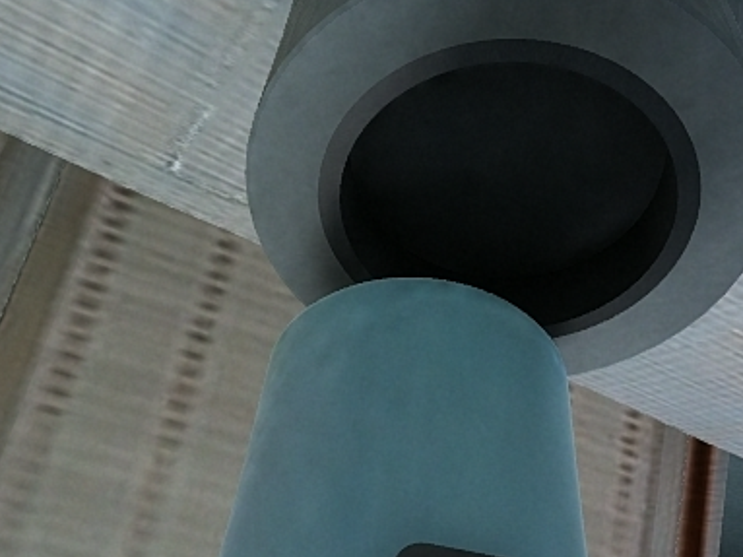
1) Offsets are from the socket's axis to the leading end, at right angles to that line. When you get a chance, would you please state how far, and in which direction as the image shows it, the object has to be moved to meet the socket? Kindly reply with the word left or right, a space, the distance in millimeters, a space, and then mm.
right 18 mm

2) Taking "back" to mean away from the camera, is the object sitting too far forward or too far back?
too far back
